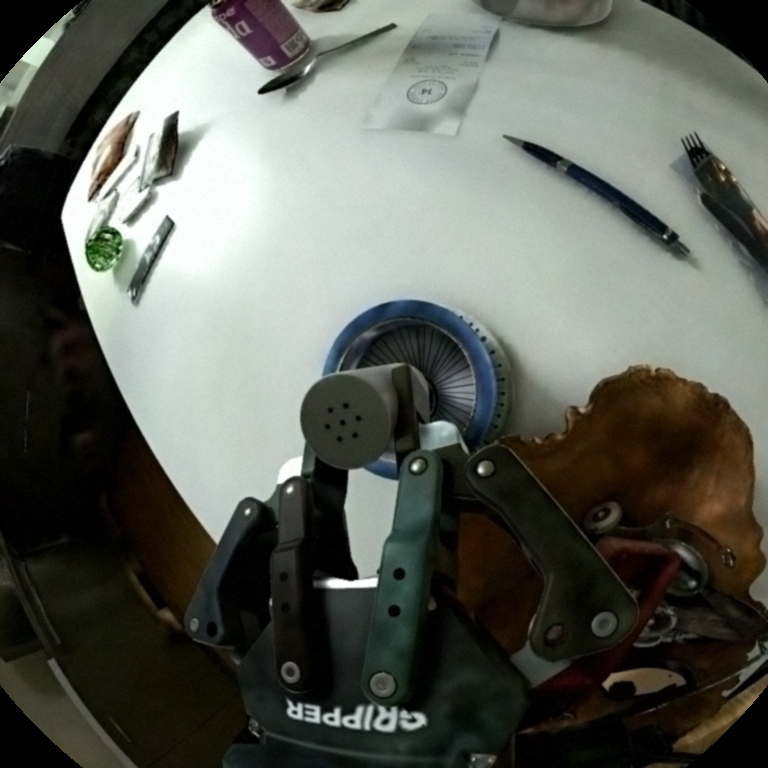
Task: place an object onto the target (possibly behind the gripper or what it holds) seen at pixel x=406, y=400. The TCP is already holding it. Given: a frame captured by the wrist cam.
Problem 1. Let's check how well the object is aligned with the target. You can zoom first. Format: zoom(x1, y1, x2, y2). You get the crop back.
zoom(320, 300, 530, 510)
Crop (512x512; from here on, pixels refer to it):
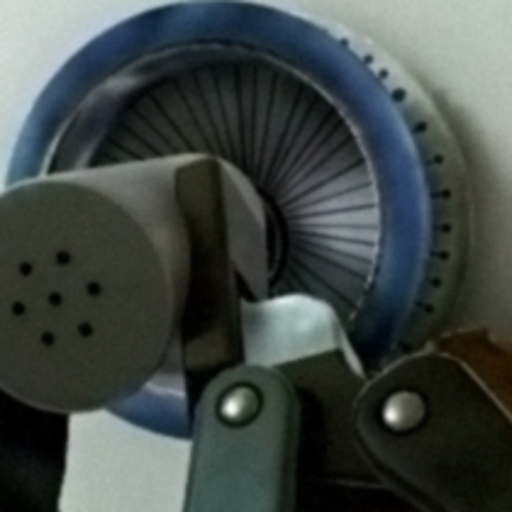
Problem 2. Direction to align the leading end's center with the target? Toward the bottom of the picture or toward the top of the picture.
down
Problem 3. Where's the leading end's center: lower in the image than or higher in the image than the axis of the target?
higher
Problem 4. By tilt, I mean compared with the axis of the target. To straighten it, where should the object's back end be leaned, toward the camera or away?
It should be leaned away from the camera.
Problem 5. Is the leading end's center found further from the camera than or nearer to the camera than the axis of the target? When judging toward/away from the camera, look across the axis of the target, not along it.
further
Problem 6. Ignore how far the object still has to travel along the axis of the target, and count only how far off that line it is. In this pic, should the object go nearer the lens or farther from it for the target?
Nearer
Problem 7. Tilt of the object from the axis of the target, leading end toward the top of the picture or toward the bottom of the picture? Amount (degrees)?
up, 6°
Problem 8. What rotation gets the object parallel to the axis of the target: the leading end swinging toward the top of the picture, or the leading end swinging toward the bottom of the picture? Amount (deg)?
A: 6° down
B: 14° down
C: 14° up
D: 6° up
A
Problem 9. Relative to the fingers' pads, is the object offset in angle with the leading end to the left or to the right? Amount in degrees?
left, 1°
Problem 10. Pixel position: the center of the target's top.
(211, 244)
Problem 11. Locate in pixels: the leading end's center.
(194, 225)
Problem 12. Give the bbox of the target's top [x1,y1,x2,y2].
[149, 179, 275, 310]
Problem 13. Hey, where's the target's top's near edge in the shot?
(276, 238)
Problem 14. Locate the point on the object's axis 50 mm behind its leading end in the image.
(123, 263)
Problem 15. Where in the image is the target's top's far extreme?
(149, 250)
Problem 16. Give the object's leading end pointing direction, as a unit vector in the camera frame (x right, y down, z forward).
[0.27, -0.10, 0.96]
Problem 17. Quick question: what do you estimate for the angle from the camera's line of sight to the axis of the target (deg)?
16°
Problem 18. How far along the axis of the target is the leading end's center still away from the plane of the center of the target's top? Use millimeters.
7.1 mm
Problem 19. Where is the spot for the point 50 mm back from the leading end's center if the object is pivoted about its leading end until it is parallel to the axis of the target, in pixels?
(102, 231)
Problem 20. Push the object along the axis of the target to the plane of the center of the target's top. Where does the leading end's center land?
(203, 225)
